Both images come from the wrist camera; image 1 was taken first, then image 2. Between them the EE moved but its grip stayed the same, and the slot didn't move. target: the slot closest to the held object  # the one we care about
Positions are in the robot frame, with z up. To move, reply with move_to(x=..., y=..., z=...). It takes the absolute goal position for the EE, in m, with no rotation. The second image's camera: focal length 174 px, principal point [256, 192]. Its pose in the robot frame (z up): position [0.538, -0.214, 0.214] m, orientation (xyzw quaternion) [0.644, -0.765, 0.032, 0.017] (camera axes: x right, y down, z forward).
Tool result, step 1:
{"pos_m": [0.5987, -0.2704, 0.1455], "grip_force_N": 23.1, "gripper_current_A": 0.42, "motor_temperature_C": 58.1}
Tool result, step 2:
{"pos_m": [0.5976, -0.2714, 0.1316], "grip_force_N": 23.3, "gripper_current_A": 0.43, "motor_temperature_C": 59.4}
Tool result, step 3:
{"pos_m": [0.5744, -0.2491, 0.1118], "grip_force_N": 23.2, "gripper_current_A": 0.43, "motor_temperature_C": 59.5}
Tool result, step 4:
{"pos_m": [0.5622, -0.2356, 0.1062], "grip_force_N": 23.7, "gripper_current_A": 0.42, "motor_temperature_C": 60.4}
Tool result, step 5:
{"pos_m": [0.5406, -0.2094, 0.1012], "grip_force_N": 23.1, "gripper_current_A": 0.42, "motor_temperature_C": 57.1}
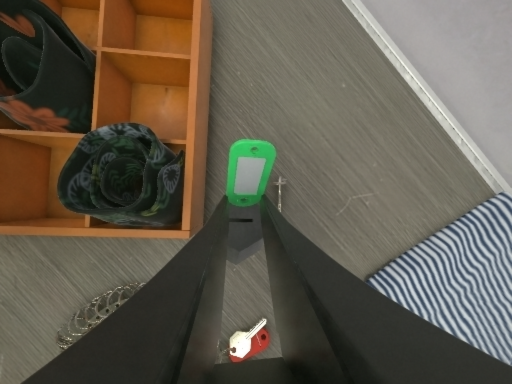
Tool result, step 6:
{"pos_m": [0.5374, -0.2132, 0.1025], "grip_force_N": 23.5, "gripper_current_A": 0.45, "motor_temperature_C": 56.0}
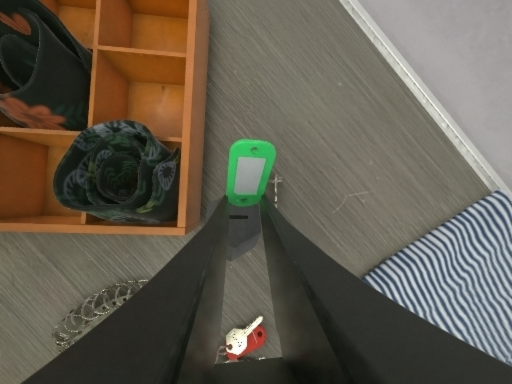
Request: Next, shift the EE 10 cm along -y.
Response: move_to(x=0.5374, y=-0.3132, z=0.1025)
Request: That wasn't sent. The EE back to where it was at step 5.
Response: move_to(x=0.5406, y=-0.2094, z=0.1012)
